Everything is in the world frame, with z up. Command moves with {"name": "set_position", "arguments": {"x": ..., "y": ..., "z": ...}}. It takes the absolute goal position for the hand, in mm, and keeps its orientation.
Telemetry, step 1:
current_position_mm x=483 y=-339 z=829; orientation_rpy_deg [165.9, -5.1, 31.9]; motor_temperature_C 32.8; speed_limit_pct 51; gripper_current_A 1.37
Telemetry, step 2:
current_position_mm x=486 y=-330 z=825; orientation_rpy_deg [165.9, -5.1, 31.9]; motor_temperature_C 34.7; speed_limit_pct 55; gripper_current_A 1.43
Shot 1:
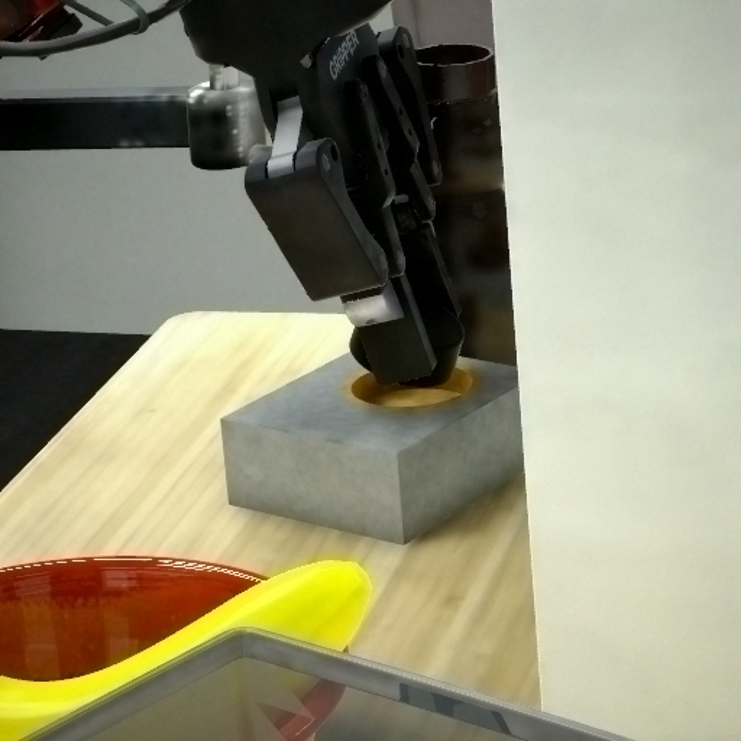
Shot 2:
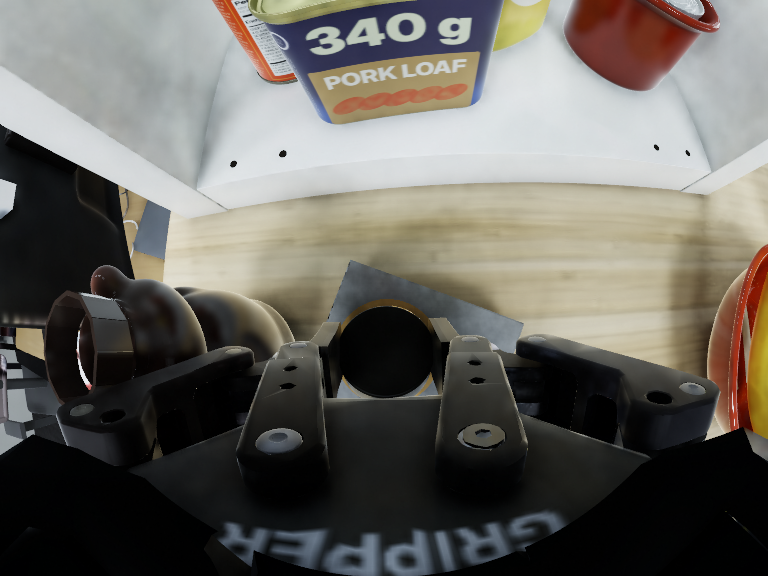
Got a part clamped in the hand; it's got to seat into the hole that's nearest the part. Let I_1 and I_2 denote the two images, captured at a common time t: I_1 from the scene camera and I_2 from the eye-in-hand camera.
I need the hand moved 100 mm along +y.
{"name": "set_position", "arguments": {"x": 486, "y": -230, "z": 825}}
